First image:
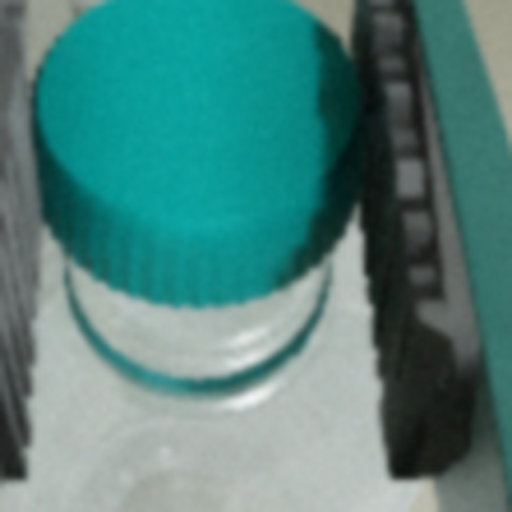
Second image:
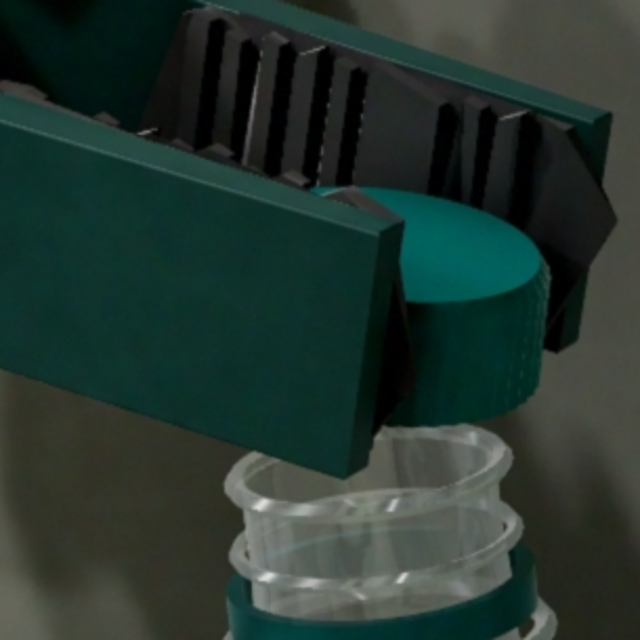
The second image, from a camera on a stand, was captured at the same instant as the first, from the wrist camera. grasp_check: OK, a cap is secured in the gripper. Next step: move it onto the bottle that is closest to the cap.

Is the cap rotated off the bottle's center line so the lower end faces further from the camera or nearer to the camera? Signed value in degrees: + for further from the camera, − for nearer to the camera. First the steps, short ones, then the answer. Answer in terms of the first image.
Lower end at (198, 170)
10 mm back along its center line: (197, 104)
If it were straight, that would be at (199, 126)
The difference has a component of 23.8 px further from the camera
At about 9.83 px/mm, that's 23.8 / 9.83 = 2.4 mm
Its top leans asin(2.4 / 10) = 14° that way, so its lower end points nearer to the camera
=> -14
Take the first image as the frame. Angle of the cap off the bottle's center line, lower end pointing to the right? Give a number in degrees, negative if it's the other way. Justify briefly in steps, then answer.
Lower end at (198, 170)
10 mm back along its center line: (197, 104)
If it were straight, that would be at (199, 126)
The difference has a component of 2.5 px to the left
At about 10.95 px/mm, that's 2.5 / 10.95 = 0.2 mm
Its top leans asin(0.2 / 10) = 1° that way, so its lower end points to the right
=> 1
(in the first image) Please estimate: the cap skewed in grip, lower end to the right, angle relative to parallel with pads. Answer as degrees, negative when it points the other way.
0
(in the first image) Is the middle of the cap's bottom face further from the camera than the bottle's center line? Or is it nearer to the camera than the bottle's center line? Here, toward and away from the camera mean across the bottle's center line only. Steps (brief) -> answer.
The first image: lower end at (198, 170), bottle at (198, 225)
The second image: lower end at (372, 360), bottle at (367, 461)
Let g be the gap along the axis, d the offset away from the first image's camera, and s the offset to the right in the first image
s ≈ -0.2 mm
In the first image it looks 5.4 mm out along the axis: 0.36 g + 0.93 d = 5.4
In the second image it looks 9.5 mm out along the axis: 0.96 g - 0.17 d - 0.24 s = 9.5
Solving: g = 10.2 mm, d = 1.9 mm
=> further
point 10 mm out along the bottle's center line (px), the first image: (199, 188)
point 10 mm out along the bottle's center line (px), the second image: (356, 361)
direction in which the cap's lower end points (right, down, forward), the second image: [-0.09, 0.92, 0.38]
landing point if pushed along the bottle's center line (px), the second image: (383, 462)
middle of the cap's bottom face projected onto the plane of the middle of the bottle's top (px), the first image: (197, 209)
